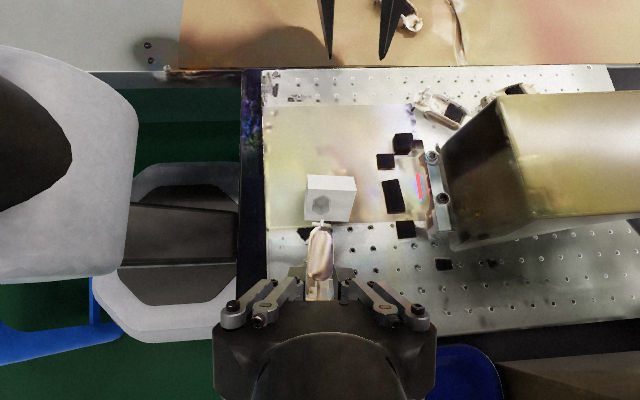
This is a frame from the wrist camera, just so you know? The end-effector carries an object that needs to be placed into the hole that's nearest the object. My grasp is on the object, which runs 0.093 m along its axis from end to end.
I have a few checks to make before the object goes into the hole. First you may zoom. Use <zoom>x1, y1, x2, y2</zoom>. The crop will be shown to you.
<zoom>240, 180, 380, 320</zoom>
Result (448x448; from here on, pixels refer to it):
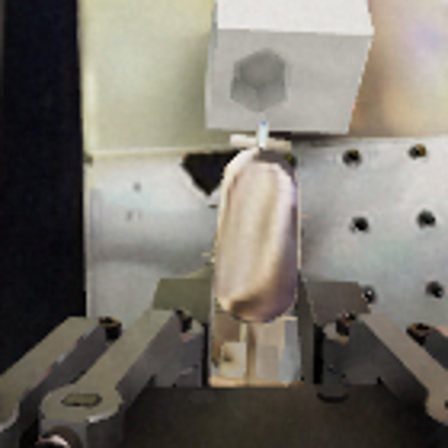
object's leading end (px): (259, 136)
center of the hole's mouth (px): (261, 81)
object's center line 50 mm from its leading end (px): (252, 276)
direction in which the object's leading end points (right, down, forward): [0.04, -0.68, 0.73]
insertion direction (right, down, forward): [-0.06, -0.68, 0.73]
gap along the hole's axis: 20 mm
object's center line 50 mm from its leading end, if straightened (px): (271, 275)
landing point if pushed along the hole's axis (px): (255, 90)
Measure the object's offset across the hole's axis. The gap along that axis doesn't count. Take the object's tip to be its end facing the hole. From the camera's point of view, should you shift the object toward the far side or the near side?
The near side
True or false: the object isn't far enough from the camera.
False
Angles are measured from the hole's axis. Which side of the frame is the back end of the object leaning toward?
Left
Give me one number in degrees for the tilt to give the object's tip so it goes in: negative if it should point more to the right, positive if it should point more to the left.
+5.8°
